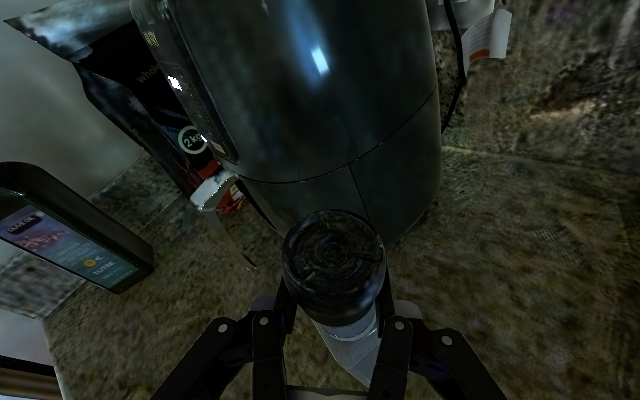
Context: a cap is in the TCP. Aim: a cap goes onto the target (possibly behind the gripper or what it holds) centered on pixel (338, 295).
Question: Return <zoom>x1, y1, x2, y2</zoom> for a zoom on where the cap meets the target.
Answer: <zoom>260, 210, 440, 390</zoom>
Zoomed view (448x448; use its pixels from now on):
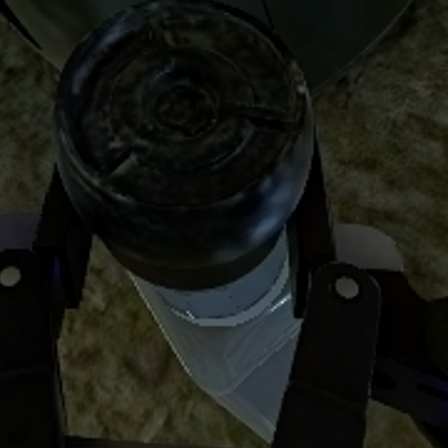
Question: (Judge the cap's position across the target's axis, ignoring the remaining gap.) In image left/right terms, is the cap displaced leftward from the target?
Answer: No
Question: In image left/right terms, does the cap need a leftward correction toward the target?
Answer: Yes
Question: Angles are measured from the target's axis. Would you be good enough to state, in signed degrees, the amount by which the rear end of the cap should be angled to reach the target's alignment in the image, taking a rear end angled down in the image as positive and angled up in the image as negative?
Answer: +2°
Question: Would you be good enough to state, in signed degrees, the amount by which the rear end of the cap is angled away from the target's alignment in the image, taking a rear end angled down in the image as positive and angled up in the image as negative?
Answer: -2°
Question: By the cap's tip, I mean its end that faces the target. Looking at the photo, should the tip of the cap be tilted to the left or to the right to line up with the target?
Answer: To the right.
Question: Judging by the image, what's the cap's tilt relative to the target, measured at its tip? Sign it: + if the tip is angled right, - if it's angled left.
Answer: -13°
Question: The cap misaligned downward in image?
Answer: Yes
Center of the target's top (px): (196, 213)
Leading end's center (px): (189, 190)
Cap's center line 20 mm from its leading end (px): (185, 148)
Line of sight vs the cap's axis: 26 deg
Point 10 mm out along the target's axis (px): (186, 198)
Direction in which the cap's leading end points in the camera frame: [0.08, 0.69, 0.72]
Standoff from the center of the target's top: 21 mm
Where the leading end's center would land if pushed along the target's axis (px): (210, 224)
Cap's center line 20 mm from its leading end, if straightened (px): (165, 152)
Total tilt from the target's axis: 13 deg
